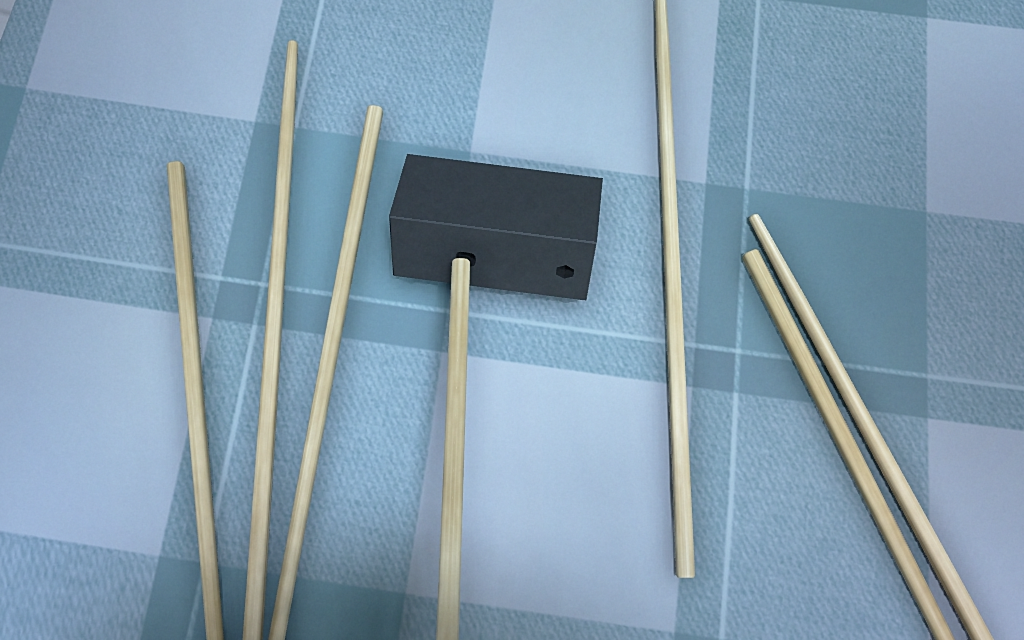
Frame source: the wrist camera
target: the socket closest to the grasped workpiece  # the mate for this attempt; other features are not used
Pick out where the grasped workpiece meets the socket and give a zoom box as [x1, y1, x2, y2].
[390, 190, 530, 330]
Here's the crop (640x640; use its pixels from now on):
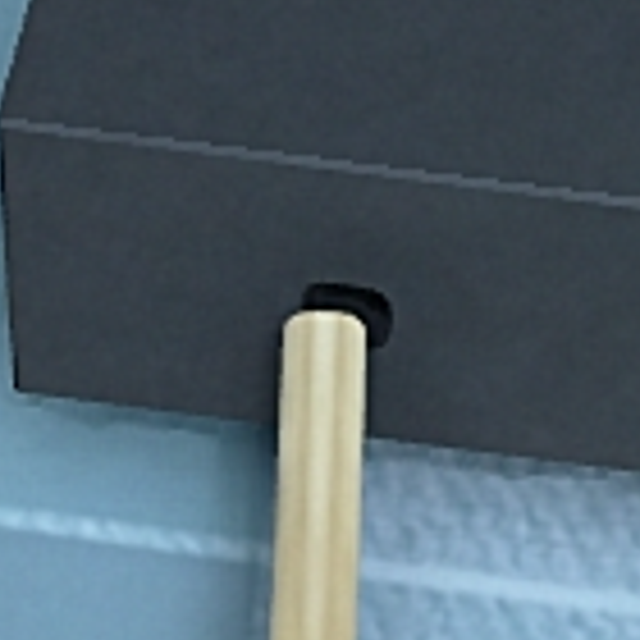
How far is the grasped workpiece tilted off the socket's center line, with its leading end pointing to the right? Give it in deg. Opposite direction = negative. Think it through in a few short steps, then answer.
Leading end at x=324, y=335
10 mm back along its center line: x=320, y=455
If it were straight, that would be at x=299, y=454
The difference has a component of 20.8 px to the right
At about 16.3 px/mm, that's 20.8 / 16.3 = 1.3 mm
Its rear end leans asin(1.3 / 10) = 7° that way, so its leading end points to the left
So: -7
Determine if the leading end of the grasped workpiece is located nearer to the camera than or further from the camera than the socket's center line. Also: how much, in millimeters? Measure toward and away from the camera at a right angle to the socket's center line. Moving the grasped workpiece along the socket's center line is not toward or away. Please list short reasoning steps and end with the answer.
Leading end at x=324, y=335, socket at x=345, y=316
Gap along the axis ≈ 7.6 mm
Pushed straight in, it lands at x=343, y=248
Its miss has a component of 65.5 px nearer to the camera
Scale that way ≈ 10.46 px/mm
Offset = 65.5 / 10.46 = 6.3 mm
So: 6.3 mm nearer
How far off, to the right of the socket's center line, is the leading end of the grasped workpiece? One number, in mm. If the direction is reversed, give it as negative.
-1.1
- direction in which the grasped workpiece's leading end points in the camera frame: [-0.01, -0.77, 0.63]
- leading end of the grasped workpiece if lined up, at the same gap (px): x=327, y=402
